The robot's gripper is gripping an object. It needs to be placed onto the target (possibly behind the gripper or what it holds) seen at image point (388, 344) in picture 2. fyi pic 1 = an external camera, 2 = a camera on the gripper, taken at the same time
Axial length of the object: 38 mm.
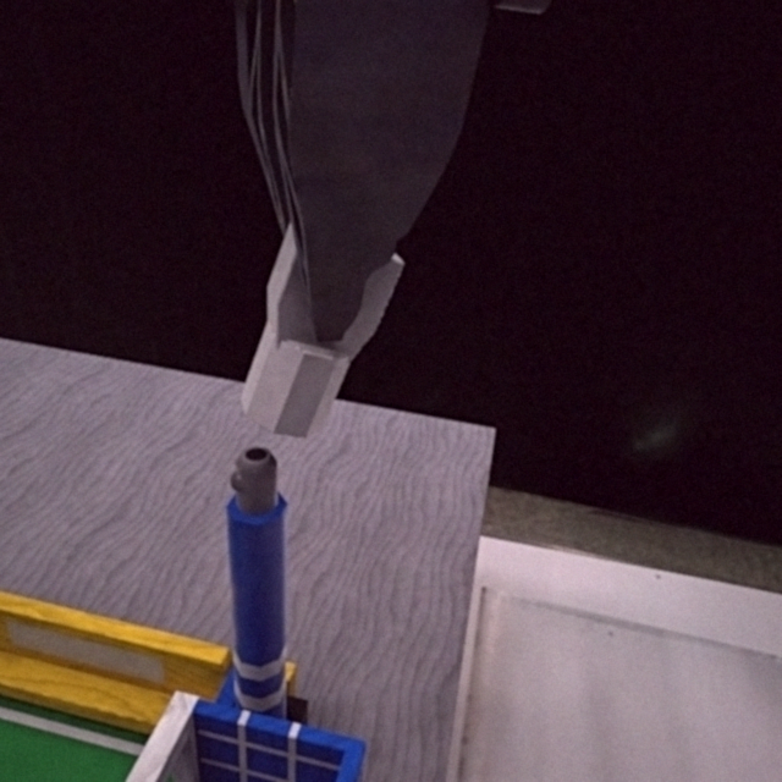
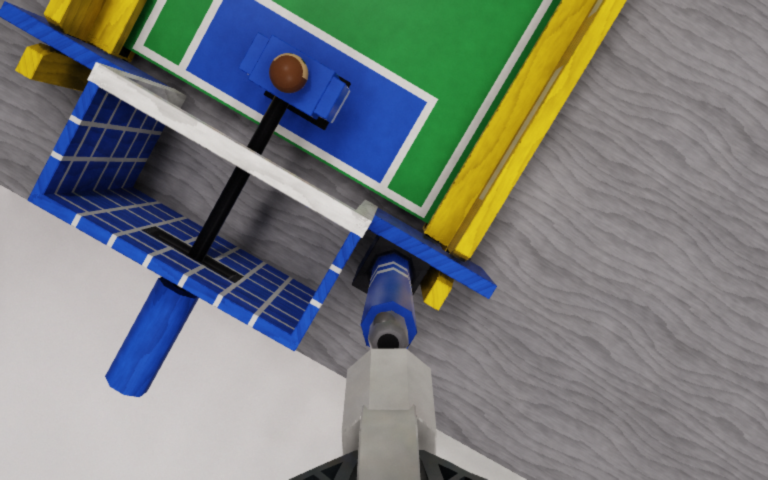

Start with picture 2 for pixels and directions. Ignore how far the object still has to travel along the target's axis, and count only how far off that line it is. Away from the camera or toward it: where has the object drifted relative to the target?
Away from it
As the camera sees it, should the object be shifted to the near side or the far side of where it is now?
the near side
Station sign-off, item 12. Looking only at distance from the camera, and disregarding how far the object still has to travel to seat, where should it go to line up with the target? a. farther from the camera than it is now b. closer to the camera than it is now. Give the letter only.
b
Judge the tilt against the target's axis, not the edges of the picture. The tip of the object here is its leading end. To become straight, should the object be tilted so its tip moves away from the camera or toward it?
It should be tilted so its tip moves away from the camera.
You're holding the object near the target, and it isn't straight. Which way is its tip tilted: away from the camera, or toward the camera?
toward
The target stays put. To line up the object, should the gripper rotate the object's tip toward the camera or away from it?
Rotate the tip 18.9° away from the camera.
